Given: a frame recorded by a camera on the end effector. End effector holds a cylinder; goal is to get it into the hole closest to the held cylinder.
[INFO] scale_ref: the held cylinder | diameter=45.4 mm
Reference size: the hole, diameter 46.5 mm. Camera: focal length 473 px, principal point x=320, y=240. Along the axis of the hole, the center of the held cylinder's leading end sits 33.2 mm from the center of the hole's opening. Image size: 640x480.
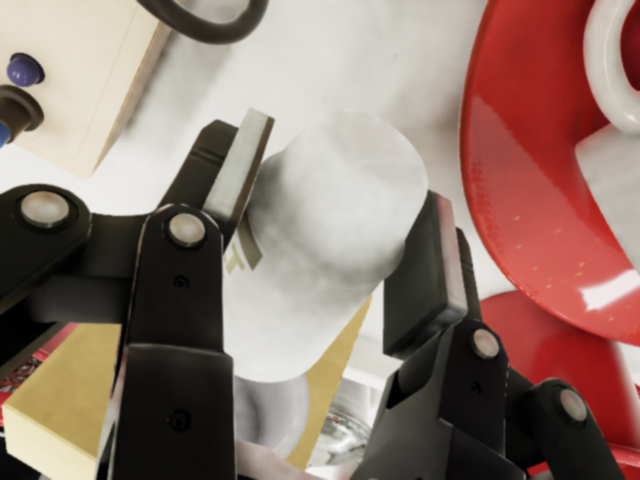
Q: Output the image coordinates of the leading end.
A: x=261, y=310
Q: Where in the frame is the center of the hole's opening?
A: x=234, y=388
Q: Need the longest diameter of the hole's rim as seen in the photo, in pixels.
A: 138
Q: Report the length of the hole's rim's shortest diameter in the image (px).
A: 130
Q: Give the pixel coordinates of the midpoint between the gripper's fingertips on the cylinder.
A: x=335, y=179
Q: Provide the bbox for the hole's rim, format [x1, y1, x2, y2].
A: [163, 326, 296, 462]
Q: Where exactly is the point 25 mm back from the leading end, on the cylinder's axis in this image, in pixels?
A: x=292, y=266
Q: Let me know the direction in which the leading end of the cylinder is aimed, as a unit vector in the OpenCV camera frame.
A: [-0.43, 0.58, 0.70]
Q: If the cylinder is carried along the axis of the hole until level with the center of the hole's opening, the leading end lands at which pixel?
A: x=228, y=354
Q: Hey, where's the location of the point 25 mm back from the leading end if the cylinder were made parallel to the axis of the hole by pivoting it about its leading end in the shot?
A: x=293, y=267
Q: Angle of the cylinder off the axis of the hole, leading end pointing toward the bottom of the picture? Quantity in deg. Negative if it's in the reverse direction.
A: 1
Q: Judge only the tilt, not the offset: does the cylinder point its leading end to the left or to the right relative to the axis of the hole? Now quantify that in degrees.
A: 0°
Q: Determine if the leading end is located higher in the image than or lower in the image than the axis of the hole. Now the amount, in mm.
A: 12 mm higher
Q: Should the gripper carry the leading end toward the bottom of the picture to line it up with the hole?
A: yes
